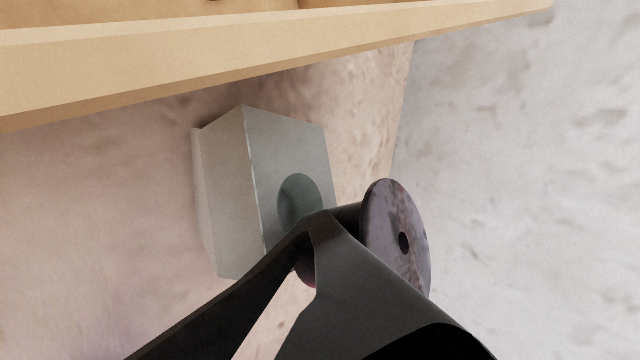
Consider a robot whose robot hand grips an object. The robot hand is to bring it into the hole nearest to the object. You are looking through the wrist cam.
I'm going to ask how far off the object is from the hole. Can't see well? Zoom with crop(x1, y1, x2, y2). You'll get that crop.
crop(240, 110, 490, 360)
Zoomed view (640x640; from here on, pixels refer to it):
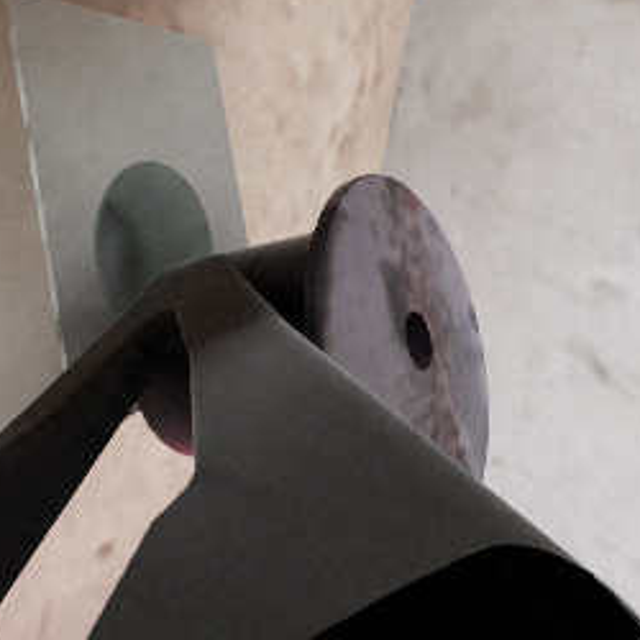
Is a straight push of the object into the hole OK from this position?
No. Swing the object's back end 4° toward the bottom of the picture and 8° further from the camera, pivoting on its leading end. Move the object 21.0 mm toward the top of the picture and 1.7 mm further from the camera. Then guide it straight in.
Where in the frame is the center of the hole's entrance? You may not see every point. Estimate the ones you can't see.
(161, 248)
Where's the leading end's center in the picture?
(198, 353)
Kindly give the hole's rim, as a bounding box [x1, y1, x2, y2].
[94, 161, 213, 341]
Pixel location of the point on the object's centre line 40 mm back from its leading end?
(394, 341)
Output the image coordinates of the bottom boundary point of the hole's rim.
(165, 341)
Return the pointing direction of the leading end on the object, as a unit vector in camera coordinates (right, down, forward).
[-0.71, 0.25, 0.66]
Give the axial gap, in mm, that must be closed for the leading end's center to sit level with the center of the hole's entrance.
9.3 mm
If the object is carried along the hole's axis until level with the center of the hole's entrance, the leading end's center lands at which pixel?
(161, 353)
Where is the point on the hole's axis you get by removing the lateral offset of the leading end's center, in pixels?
(196, 243)
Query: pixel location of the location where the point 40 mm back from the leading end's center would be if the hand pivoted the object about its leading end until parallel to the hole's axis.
(412, 355)
